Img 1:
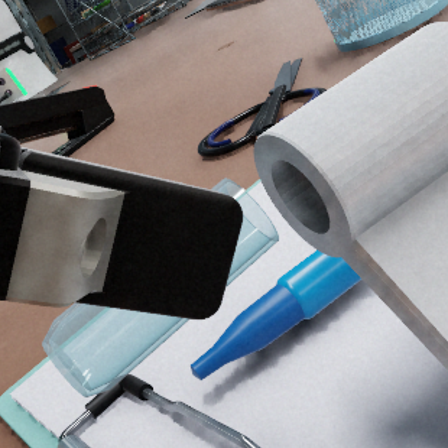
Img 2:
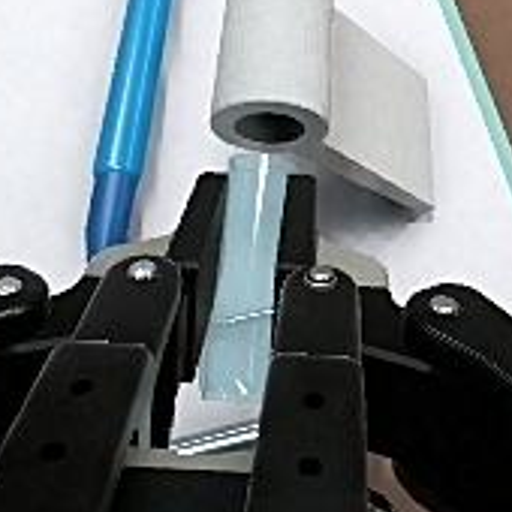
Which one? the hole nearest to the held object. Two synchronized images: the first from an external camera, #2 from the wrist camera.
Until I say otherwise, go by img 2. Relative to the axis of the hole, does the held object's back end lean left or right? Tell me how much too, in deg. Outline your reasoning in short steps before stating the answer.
Leading end at (263, 163)
30 mm back along its center line: (246, 313)
If it were straight, that would be at (251, 310)
The difference has a component of 4.3 px left
At about 5.04 px/mm, that's 4.3 / 5.04 = 0.9 mm
Its back end leans asin(0.9 / 30) = 2° that way, so its leading end points right
So: Left, 2°
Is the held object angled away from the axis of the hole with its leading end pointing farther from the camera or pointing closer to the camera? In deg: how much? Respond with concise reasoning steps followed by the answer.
If it were straight, the held object would be seen about 68° from end-on
It's seen about 75° from end-on
Its back end leans 75 - 68 = 7° farther from the camera, so its leading end points closer to the camera
So: Closer, 7°
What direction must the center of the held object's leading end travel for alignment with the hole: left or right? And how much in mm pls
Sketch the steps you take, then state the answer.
Leading end at (263, 163), hole at (269, 128)
Gap along the axis ≈ 9.9 mm
Pushed straight in, it lands at (267, 122)
Its miss has a component of 2.9 px left
Scale that way ≈ 4.29 px/mm
Offset = 2.9 / 4.29 = 0.7 mm
So: Right, 0.7 mm
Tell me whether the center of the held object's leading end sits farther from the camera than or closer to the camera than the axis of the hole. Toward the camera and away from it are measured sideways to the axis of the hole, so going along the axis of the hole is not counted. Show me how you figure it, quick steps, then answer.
Img 2: leading end at (263, 163), hole at (269, 128)
Img 1: leading end at (250, 210), hole at (299, 197)
Let g be the gap along the axis, d the offset away from img 2's camera, and s the offset to the right in img 2
s ≈ -0.7 mm
In img 2 it looks 7.6 mm out along the axis: 0.91 g + 0.42 d = 7.6
In img 1 it looks -3.2 mm across the axis (down is positive): 0.88 d + 0.47 s = -3.2
Solving: g = 9.9 mm, d = -3.3 mm
So: Closer
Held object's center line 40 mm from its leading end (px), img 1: (86, 351)
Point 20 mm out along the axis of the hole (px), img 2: (262, 214)
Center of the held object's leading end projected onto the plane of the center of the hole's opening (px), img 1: (290, 182)
